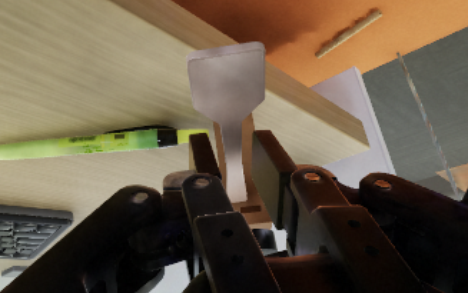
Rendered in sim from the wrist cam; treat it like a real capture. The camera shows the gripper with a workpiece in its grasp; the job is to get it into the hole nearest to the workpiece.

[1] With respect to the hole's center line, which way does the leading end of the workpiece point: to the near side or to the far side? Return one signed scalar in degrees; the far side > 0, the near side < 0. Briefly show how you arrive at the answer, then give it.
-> Leading end at [236, 199]
50 mm back along its center line: [234, 170]
If it were straight, that would be at [234, 169]
The difference has a component of 0.5 px to the near side
At about 2.02 px/mm, that's 0.5 / 2.02 = 0.2 mm
Its tail end leans asin(0.2 / 50) = 0° that way
Answer: 0
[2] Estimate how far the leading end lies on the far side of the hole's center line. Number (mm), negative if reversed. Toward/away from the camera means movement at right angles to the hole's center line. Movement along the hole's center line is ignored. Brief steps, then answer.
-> Leading end at [236, 199], hole at [250, 209]
Gap along the axis ≈ 1.0 mm
Pushed straight in, it lands at [236, 200]
Its miss has a component of 8.7 px to the far side
Scale that way ≈ 1.74 px/mm
Offset = 8.7 / 1.74 = 5.0 mm
Answer: 5.0
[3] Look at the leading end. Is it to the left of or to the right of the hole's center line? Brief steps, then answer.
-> Leading end at [236, 199], hole at [250, 209]
Gap along the axis ≈ 1.0 mm
Pushed straight in, it lands at [236, 200]
Its miss has a component of 13.4 px left
Scale that way ≈ 1.78 px/mm
Offset = 13.4 / 1.78 = 7.5 mm
Answer: left
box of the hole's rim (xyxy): [239, 205, 261, 213]
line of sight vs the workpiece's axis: 16°
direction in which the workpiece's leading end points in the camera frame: [0.16, 0.48, 0.86]
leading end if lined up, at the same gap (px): [250, 208]
